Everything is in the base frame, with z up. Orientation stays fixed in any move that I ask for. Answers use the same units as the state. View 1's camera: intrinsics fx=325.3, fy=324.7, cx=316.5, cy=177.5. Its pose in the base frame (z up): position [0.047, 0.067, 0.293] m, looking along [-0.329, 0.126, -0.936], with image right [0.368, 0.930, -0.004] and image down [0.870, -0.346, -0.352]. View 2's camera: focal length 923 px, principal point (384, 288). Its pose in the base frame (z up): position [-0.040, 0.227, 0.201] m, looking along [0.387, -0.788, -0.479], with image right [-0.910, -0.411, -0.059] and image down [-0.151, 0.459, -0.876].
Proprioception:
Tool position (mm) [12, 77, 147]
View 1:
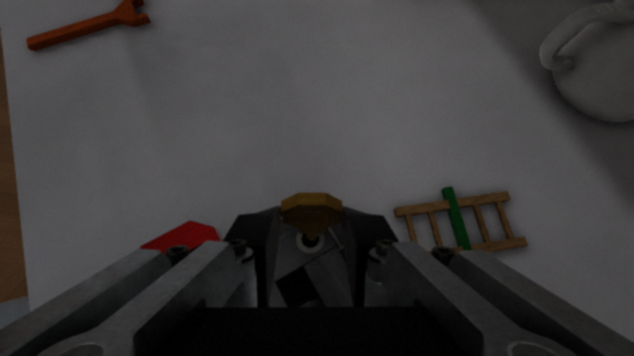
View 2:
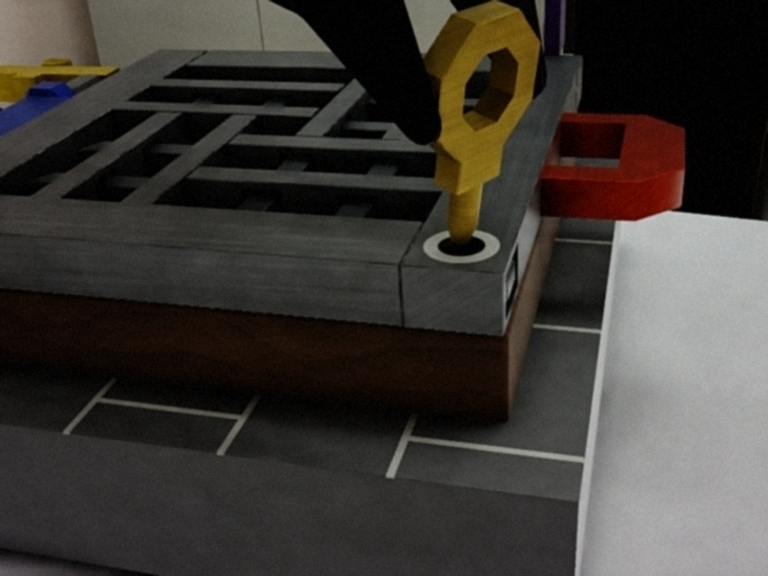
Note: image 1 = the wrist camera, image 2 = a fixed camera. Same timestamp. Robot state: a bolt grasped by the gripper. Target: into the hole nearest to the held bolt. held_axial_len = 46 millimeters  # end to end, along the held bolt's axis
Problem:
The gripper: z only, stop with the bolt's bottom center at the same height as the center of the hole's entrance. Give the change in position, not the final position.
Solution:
[0, 0, -2]
